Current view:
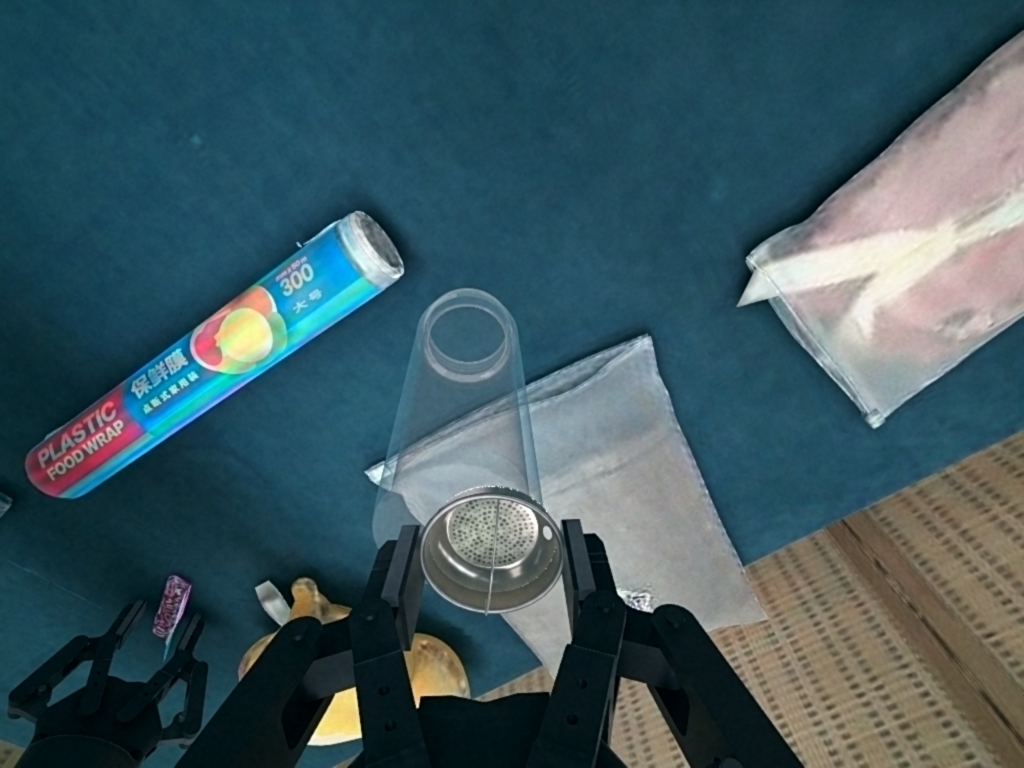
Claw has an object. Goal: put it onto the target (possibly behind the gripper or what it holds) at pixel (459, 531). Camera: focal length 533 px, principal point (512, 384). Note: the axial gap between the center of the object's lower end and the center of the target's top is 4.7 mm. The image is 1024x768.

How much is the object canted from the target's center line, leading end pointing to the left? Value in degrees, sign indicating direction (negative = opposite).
-3

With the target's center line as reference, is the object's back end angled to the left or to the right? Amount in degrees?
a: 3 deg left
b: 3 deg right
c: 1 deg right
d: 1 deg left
a

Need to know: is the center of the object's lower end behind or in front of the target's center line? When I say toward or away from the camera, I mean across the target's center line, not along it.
In front

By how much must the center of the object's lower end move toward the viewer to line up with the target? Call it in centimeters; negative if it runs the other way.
-0.53

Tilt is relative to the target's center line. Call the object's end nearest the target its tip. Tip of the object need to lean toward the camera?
Yes

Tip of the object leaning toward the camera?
No
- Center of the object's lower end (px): (493, 530)
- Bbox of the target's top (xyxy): [371, 463, 544, 588]
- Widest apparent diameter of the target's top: 173 px
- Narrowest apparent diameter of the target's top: 125 px
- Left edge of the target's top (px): (371, 532)
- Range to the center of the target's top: 21.4 cm
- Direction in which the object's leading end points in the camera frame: [0.00, -0.37, 0.93]
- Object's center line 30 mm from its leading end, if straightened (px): (495, 598)
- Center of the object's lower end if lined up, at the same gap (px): (458, 540)
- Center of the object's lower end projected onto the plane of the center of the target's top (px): (492, 520)
